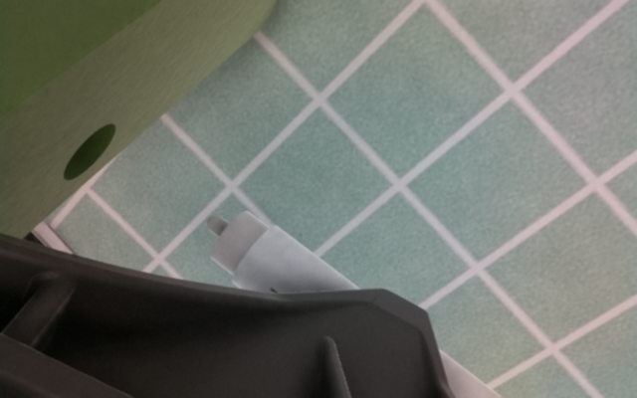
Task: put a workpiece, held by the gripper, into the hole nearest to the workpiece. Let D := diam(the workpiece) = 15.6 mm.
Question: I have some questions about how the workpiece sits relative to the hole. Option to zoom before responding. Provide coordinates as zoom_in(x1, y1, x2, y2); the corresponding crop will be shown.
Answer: zoom_in(20, 0, 410, 390)
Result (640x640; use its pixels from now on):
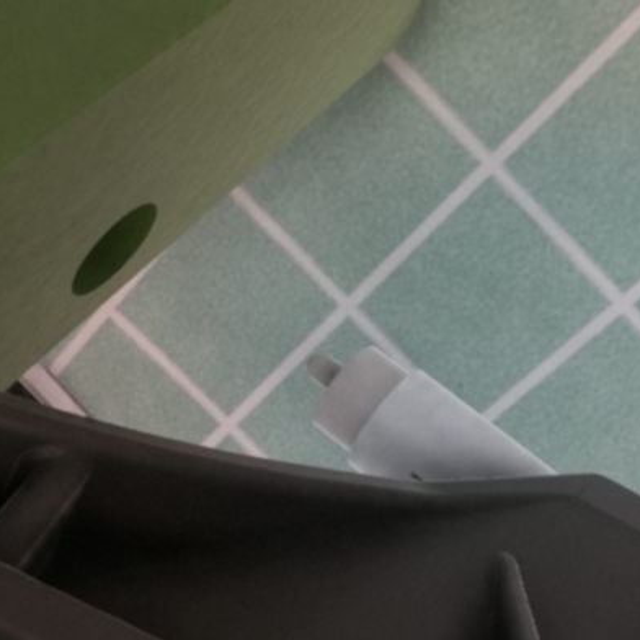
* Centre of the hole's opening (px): (115, 249)
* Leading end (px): (309, 358)
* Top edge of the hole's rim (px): (155, 204)
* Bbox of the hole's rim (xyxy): [71, 202, 157, 295]
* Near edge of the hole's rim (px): (99, 238)
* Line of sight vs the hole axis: 73°
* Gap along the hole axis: 31.1 mm
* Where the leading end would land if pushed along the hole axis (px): (130, 213)

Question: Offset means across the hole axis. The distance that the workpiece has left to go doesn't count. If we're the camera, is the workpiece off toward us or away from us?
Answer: toward us

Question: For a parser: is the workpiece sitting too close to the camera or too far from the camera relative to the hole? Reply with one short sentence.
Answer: It is too close to the camera.

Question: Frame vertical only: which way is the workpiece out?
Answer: Toward the top

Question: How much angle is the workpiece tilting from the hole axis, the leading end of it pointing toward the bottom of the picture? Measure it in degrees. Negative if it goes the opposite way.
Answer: 1

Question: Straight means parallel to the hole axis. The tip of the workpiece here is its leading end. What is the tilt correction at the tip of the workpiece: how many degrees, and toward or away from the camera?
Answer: 11° toward the camera

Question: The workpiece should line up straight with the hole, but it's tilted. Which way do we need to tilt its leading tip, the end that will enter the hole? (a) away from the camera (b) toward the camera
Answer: b
